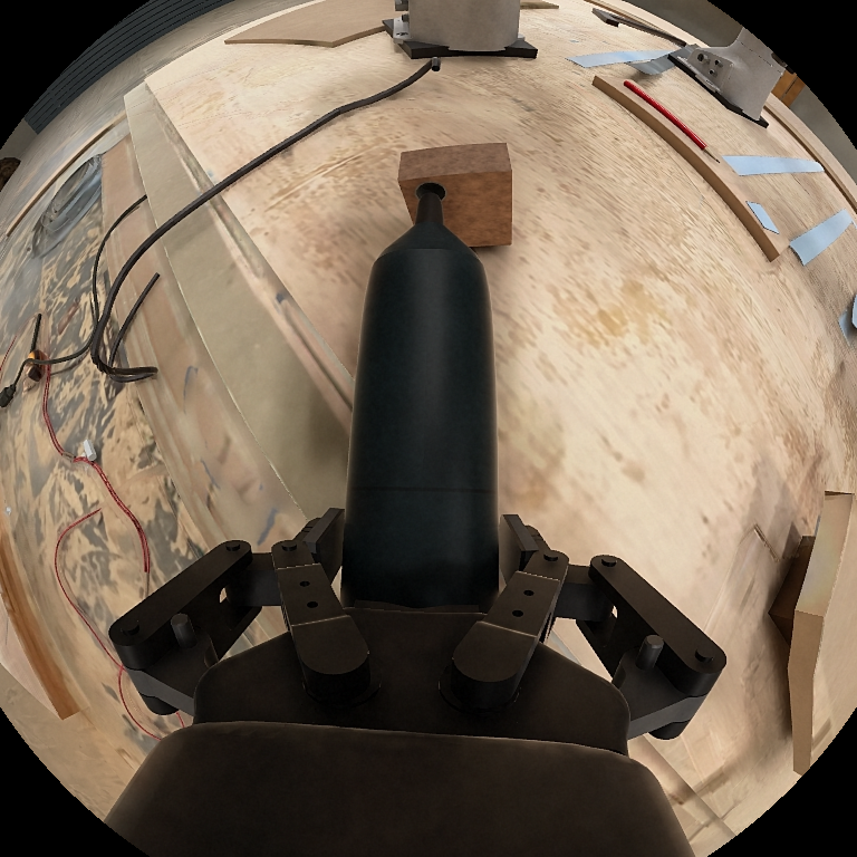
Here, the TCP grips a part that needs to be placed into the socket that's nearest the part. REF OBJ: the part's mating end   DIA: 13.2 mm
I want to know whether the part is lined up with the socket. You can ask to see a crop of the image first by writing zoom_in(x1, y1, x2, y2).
zoom_in(380, 140, 500, 260)
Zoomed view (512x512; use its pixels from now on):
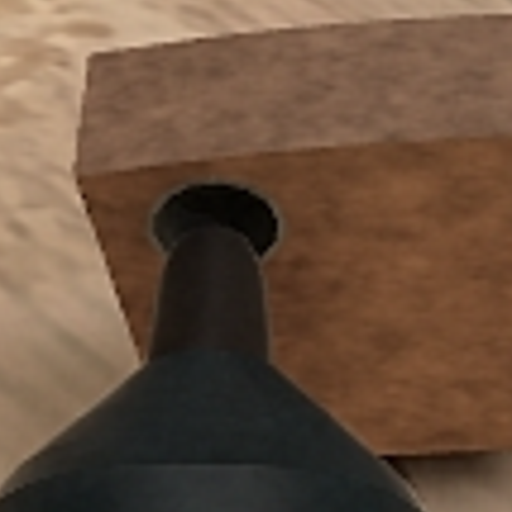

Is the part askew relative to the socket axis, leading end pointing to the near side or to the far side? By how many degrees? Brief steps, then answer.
If it were straight, the part would be seen about 43° from end-on
It's seen about 39° from end-on
Its tail end leans 43 - 39 = 4° to the near side, so its leading end points to the far side
So: Far side, 4°

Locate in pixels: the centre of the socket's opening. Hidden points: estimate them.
(215, 227)

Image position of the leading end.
(212, 255)

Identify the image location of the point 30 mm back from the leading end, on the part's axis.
(207, 420)

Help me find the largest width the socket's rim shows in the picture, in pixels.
125 px

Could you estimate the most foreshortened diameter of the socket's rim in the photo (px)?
85 px

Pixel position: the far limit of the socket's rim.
(214, 269)

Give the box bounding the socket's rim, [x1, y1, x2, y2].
[154, 183, 278, 269]

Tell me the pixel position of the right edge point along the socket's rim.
(278, 230)

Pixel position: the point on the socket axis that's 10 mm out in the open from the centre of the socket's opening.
(214, 281)

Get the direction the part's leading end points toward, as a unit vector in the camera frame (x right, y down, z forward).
[0.02, -0.97, 0.24]

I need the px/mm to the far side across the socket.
5.8

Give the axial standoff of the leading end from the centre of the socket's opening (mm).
3.4 mm

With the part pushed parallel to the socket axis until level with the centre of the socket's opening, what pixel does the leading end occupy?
(213, 237)
